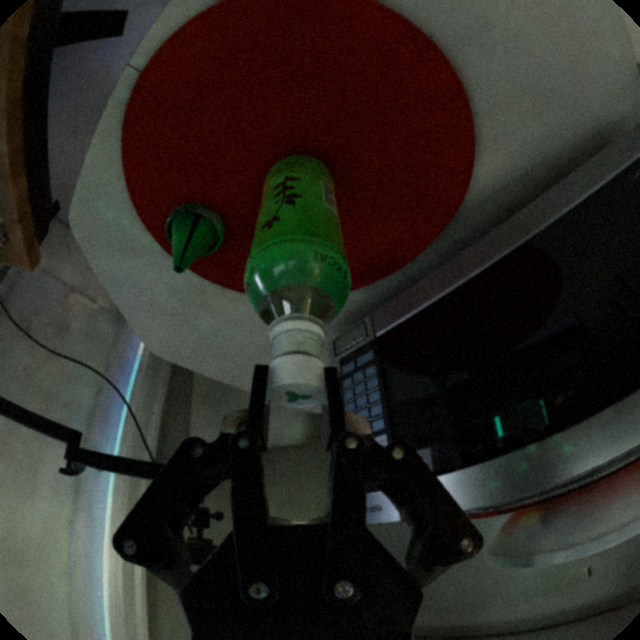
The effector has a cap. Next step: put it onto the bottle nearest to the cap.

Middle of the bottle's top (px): (297, 362)
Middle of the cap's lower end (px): (297, 369)
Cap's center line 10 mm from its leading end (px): (297, 385)
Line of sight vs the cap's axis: 60°
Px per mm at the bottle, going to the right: 1.9
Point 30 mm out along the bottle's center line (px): (298, 417)
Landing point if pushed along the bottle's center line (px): (297, 365)
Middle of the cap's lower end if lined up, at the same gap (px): (297, 366)
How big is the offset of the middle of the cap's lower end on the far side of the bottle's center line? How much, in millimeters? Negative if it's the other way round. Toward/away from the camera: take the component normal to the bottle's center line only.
+3.2
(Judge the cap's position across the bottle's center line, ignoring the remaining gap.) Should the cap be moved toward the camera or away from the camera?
toward the camera
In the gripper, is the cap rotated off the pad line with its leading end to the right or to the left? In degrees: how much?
0°
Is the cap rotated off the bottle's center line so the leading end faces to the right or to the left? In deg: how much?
1° right
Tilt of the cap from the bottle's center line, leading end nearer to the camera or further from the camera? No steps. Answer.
Further
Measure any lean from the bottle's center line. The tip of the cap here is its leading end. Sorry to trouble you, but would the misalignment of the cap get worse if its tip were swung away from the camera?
Yes
